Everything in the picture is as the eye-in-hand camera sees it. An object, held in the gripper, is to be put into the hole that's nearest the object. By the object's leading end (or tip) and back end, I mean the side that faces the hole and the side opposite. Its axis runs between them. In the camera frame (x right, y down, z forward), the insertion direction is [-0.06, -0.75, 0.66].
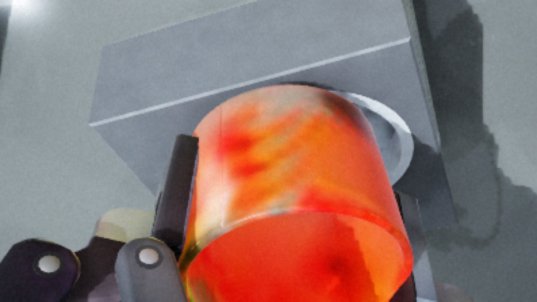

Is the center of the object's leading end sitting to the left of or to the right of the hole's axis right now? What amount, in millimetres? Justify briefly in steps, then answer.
Leading end at [281, 151], hole at [310, 159]
Gap along the axis ≈ 5.5 mm
Pushed straight in, it lands at [280, 136]
Its miss has a component of 28.2 px to the left
Scale that way ≈ 3.33 px/mm
Offset = 28.2 / 3.33 = 8.5 mm
Final answer: 8.5 mm left

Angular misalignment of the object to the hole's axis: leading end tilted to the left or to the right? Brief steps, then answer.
Leading end at [281, 151]
30 mm back along its center line: [292, 237]
If it were straight, that would be at [286, 244]
The difference has a component of 6.6 px to the right
At about 3.92 px/mm, that's 6.6 / 3.92 = 1.7 mm
Its back end leans asin(1.7 / 30) = 3° that way, so its leading end points to the left
Final answer: left

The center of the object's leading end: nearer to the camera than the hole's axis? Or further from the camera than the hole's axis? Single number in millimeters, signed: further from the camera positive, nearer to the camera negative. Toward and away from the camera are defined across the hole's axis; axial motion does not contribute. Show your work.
Leading end at [281, 151], hole at [310, 159]
Gap along the axis ≈ 5.5 mm
Pushed straight in, it lands at [280, 136]
Its miss has a component of 26.0 px nearer to the camera
Scale that way ≈ 2.04 px/mm
Offset = 26.0 / 2.04 = 12.7 mm
Final answer: -12.7

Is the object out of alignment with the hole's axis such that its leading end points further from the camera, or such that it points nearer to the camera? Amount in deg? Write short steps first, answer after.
If it were straight, the object would be seen about 53° from end-on
It's seen about 47° from end-on
Its back end leans 53 - 47 = 6° nearer to the camera, so its leading end points further from the camera
Final answer: 6 deg further
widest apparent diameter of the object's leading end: 185 px
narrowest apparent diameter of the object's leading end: 126 px
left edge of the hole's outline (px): [219, 166]
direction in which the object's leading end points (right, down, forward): [-0.11, -0.68, 0.73]
